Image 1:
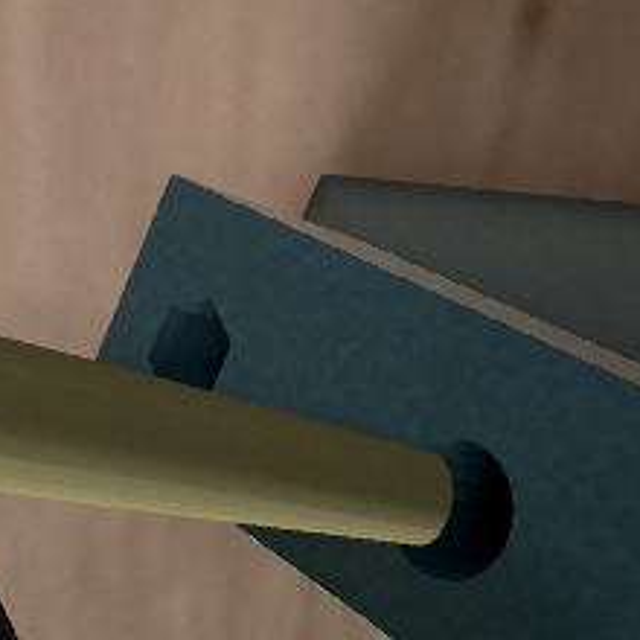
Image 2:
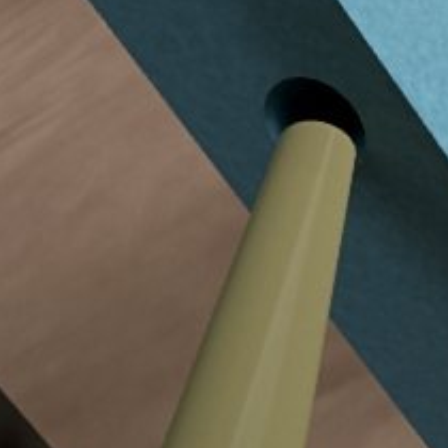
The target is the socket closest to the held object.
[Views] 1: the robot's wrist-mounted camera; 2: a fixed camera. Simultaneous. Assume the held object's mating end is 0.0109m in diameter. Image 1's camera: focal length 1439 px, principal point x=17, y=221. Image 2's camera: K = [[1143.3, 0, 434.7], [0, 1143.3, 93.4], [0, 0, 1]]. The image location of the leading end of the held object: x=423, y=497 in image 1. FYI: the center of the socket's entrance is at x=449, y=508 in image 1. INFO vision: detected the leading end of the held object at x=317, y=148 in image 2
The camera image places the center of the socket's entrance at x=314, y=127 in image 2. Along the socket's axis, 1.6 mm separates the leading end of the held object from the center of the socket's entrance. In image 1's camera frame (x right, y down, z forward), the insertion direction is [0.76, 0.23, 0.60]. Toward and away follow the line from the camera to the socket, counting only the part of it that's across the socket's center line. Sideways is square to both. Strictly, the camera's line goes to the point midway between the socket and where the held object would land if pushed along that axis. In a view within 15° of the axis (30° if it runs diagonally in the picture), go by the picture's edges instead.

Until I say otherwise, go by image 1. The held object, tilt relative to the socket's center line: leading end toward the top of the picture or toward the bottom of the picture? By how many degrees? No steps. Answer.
0°
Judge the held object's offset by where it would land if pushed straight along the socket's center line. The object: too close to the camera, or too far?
Too far
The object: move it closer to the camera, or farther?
Closer
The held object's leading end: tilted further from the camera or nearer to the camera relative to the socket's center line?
nearer
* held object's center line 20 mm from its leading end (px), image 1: x=230, y=459
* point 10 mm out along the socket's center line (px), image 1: x=382, y=495
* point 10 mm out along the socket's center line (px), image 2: x=269, y=176
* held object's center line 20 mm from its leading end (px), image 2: x=277, y=292
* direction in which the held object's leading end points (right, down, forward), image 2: [0.12, -0.68, 0.72]
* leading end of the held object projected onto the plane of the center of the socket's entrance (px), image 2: x=324, y=141
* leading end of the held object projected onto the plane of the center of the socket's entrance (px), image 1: x=433, y=499
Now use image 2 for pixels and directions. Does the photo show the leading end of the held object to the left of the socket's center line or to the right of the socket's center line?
right
